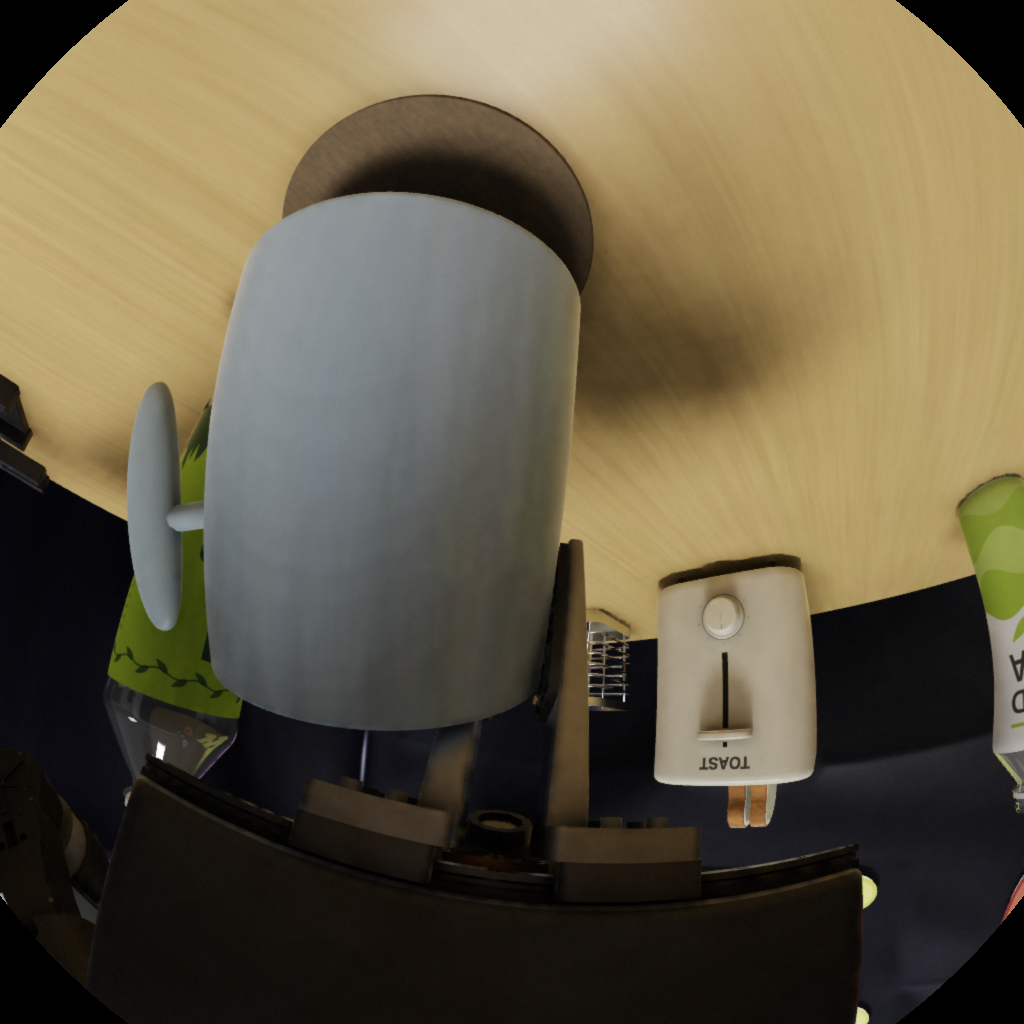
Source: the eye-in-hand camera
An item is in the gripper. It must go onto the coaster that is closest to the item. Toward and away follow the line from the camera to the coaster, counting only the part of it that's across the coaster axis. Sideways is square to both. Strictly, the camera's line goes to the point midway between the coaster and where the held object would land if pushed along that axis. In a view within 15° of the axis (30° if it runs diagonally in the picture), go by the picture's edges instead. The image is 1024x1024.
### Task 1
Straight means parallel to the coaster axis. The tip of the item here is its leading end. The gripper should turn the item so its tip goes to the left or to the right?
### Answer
So the tip goes to the right.
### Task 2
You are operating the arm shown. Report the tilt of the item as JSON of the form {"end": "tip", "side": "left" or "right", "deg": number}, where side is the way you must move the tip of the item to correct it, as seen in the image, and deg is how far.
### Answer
{"end": "tip", "side": "right", "deg": 13}
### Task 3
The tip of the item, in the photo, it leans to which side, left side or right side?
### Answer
left
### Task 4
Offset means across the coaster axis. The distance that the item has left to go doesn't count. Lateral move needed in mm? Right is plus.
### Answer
-2.1 mm
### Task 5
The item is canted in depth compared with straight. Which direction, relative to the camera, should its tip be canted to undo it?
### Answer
Away from the camera
